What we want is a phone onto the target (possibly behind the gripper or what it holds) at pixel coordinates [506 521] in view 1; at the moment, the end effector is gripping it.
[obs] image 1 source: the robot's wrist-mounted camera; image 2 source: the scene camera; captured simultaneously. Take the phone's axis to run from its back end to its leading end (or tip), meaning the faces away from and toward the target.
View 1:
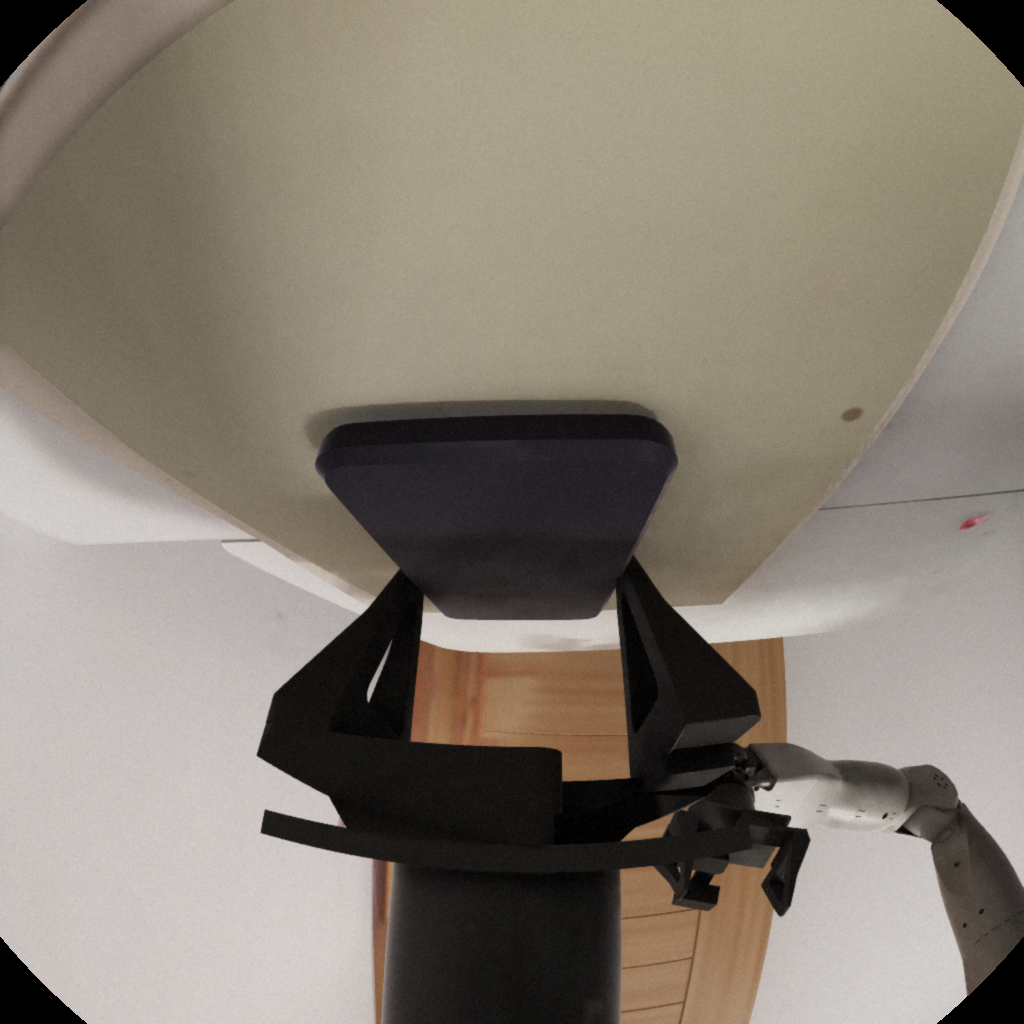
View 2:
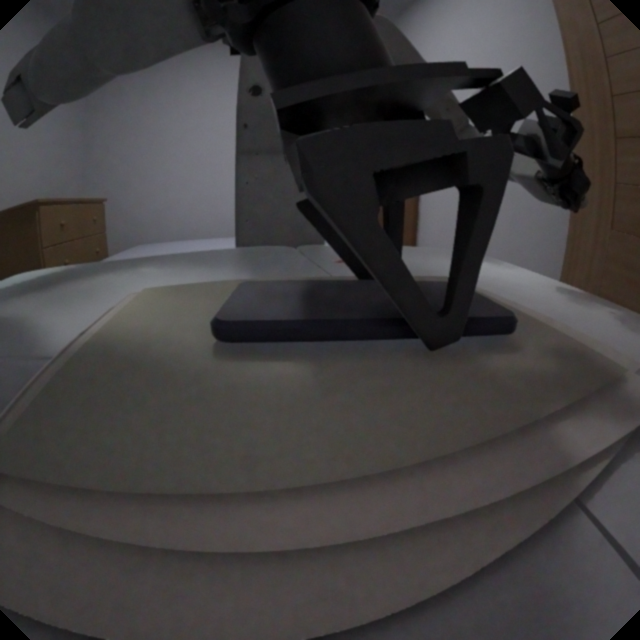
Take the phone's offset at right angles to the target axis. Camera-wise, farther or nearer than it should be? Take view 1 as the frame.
Farther
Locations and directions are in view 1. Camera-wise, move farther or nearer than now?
Nearer
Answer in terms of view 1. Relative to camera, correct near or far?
Near
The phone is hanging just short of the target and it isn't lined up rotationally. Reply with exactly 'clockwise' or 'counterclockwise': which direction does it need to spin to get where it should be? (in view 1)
counterclockwise
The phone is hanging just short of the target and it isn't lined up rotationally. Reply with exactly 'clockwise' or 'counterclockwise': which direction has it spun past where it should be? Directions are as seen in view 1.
clockwise
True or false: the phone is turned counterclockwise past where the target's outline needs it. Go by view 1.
False
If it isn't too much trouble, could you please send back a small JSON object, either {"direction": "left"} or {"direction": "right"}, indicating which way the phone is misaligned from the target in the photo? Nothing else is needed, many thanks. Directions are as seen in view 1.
{"direction": "right"}
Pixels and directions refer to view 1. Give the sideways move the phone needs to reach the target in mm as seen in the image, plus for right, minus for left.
-2.0 mm
